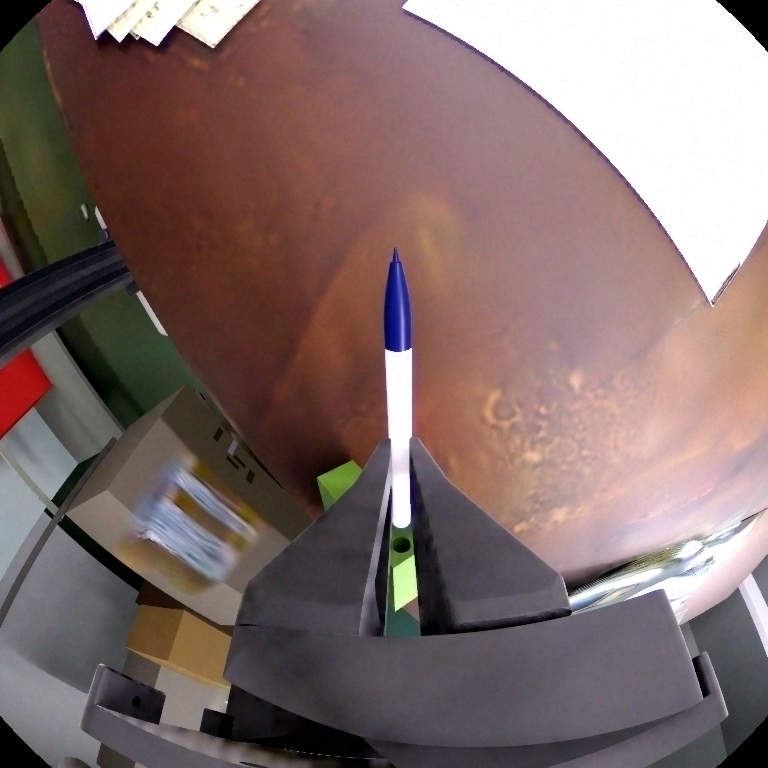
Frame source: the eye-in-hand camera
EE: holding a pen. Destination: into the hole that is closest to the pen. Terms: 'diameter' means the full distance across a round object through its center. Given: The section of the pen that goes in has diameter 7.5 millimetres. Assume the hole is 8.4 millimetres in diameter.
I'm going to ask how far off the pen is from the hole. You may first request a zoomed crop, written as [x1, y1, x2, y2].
[360, 480, 460, 580]
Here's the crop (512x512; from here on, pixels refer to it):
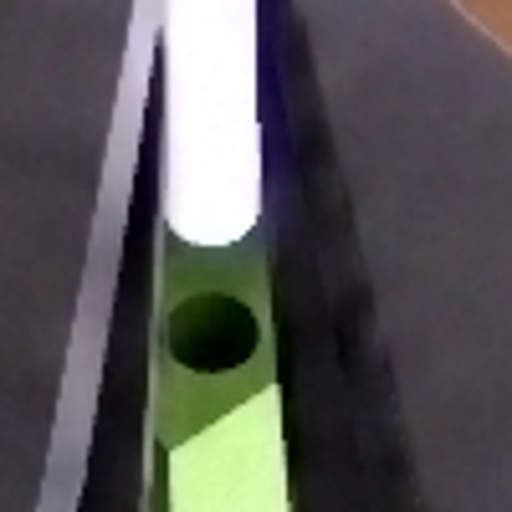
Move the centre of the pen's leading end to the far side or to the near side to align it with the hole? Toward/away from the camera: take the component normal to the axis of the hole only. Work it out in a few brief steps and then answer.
Leading end at (211, 208), hole at (211, 332)
Gap along the axis ≈ 15.0 mm
Pushed straight in, it lands at (212, 303)
Its miss has a component of 28.8 px to the far side
Scale that way ≈ 9.36 px/mm
Offset = 28.8 / 9.36 = 3.1 mm
Answer: Near side
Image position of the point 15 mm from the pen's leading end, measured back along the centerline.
(210, 92)
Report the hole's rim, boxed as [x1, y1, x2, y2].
[162, 293, 260, 373]
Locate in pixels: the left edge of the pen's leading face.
(165, 208)
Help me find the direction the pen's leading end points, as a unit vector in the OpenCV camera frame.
[0.04, 0.86, 0.51]
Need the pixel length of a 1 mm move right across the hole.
11.5
